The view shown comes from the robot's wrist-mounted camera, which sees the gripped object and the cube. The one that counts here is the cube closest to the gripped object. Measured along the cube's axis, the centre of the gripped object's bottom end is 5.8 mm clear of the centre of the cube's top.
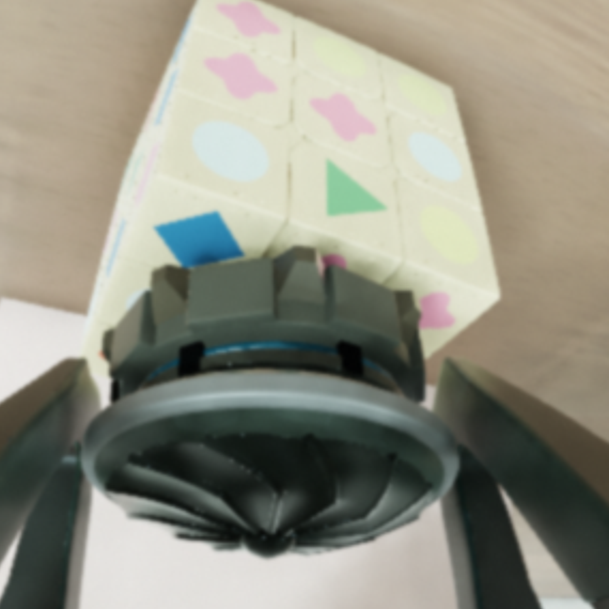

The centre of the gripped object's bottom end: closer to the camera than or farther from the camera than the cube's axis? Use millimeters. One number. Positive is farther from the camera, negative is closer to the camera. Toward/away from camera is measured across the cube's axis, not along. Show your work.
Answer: Leading end at [266, 348], cube at [266, 340]
Gap along the axis ≈ 5.8 mm
Pushed straight on, it lands at [268, 318]
Its miss has a component of 22.6 px closer to the camera
Scale that way ≈ 3.4 px/mm
Offset = 22.6 / 3.4 = 6.6 mm
Final answer: -6.6
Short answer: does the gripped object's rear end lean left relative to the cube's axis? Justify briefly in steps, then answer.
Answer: Leading end at [266, 348]
30 mm back along its center line: [270, 537]
If it were straight, that would be at [256, 536]
The difference has a component of 14.2 px right
At about 7.48 px/mm, that's 14.2 / 7.48 = 1.9 mm
Its rear end leans asin(1.9 / 30) = 4° that way, so its leading end points left
Final answer: no
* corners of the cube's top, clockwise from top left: [155, 174], [504, 299], [331, 436], [73, 371]
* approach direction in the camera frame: [0.05, -0.81, 0.59]
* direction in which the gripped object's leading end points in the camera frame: [-0.01, -0.81, 0.59]
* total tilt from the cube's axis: 4 degrees
